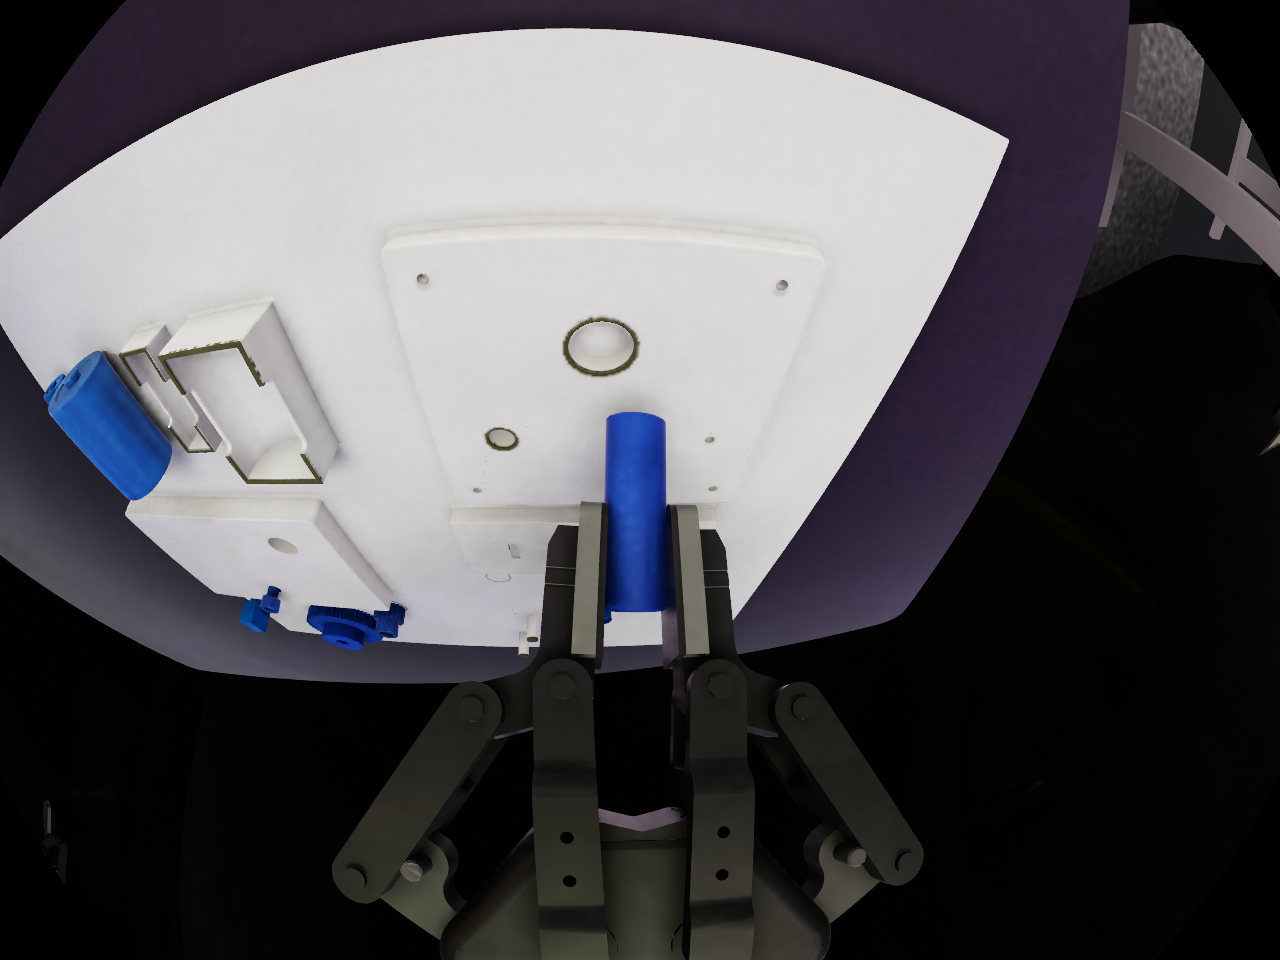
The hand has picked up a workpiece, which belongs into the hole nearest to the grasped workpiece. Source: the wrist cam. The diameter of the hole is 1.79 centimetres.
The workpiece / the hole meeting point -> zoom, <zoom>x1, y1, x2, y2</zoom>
<zoom>330, 100, 830, 600</zoom>
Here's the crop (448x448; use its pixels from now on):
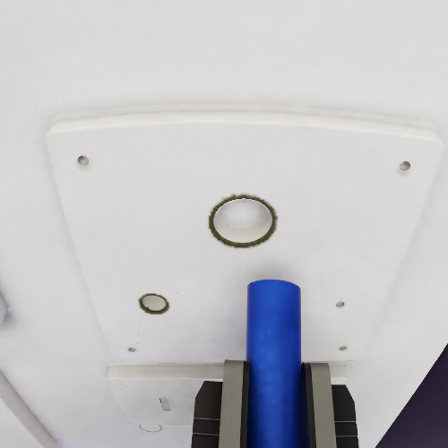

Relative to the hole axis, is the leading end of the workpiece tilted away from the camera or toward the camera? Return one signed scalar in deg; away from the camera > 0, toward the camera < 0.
-26

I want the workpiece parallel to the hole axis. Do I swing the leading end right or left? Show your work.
Leading end at x=274, y=286
30 mm back along its center line: x=273, y=389
If it were straight, that would be at x=281, y=373
The difference has a component of 8.5 px left
At about 3.77 px/mm, that's 8.5 / 3.77 = 2.3 mm
Its tail end leans asin(2.3 / 30) = 4° that way, so its leading end points right
=> Left

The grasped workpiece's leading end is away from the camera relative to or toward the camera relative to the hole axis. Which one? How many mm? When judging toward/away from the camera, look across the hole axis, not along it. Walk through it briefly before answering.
Leading end at x=274, y=286, hole at x=242, y=222
Gap along the axis ≈ 17.5 mm
Pushed straight in, it lands at x=270, y=246
Its miss has a component of 25.2 px away from the camera
Scale that way ≈ 2.44 px/mm
Offset = 25.2 / 2.44 = 10.3 mm
=> Away, 10.3 mm

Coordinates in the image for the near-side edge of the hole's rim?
x=240, y=198

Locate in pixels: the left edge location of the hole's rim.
x=213, y=224

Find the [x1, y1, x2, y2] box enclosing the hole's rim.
[213, 199, 272, 244]

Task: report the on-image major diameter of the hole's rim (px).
59 px

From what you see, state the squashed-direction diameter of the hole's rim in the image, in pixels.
45 px

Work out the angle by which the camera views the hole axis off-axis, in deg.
38°

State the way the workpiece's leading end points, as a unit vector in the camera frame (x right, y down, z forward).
[0.01, -0.98, 0.18]

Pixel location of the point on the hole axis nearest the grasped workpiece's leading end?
x=243, y=262

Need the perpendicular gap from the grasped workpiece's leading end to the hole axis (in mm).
13.2 mm
